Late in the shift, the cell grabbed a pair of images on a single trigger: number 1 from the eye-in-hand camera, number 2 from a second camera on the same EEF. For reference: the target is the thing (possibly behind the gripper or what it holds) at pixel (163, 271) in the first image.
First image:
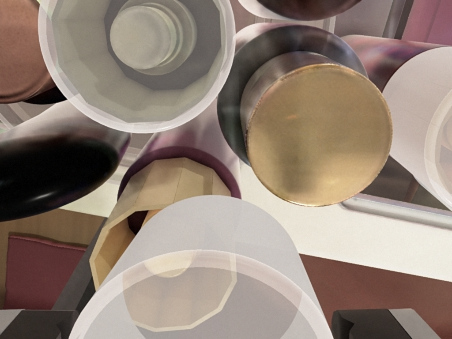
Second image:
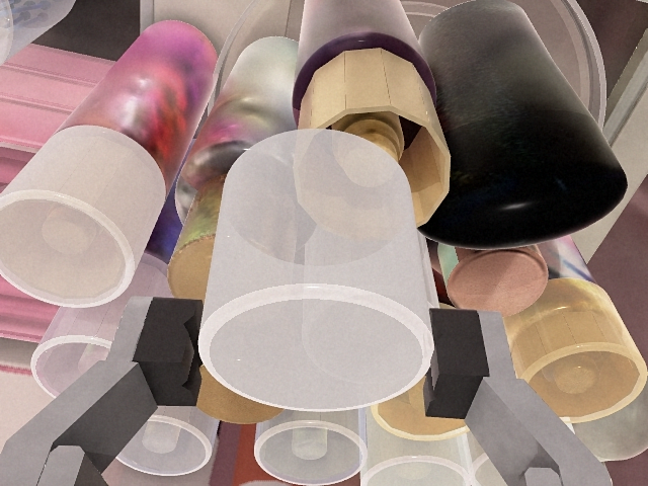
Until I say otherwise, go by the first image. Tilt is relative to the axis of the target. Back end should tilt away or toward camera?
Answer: away
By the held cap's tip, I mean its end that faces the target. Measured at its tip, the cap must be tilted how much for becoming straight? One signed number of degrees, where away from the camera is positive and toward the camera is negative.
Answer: -10.1°
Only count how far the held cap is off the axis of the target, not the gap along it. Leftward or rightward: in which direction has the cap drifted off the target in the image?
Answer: Rightward
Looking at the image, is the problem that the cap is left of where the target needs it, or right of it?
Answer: It's right of it.
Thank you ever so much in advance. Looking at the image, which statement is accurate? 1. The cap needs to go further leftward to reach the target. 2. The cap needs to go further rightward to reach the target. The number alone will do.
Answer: 1
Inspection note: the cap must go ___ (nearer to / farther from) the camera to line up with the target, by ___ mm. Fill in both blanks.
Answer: Farther from, 4 mm
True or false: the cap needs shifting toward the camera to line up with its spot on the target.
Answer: False
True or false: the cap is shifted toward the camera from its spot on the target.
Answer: True
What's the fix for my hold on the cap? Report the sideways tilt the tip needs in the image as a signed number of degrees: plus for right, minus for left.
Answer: -2.1°
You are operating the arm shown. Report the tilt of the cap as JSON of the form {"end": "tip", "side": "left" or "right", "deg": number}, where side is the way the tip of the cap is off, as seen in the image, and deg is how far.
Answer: {"end": "tip", "side": "right", "deg": 2.1}
